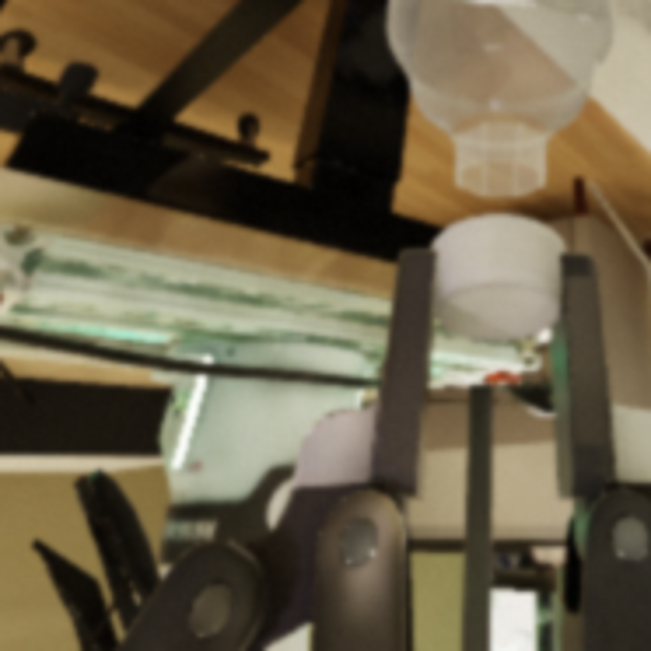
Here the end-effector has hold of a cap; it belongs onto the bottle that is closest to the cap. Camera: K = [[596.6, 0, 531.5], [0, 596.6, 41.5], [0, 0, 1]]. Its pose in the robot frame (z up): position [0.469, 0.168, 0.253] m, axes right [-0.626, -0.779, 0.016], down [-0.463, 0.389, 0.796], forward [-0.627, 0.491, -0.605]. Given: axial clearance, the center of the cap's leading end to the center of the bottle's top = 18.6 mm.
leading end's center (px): [498, 252]
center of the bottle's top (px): [500, 179]
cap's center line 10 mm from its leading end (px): [497, 298]
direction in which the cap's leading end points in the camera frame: [-0.03, -0.64, 0.76]
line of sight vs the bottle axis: 66°
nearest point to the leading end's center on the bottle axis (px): [498, 259]

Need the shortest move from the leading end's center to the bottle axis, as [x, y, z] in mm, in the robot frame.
[-3.3, 2.8, 0.0]

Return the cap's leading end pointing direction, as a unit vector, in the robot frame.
[-0.16, 0.15, -0.98]

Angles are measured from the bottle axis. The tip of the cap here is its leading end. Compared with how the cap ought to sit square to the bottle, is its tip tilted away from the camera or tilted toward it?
Away from the camera

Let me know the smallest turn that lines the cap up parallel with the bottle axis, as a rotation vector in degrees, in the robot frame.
[-9, -9, 0]

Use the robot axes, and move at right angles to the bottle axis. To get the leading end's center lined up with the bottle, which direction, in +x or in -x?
-x
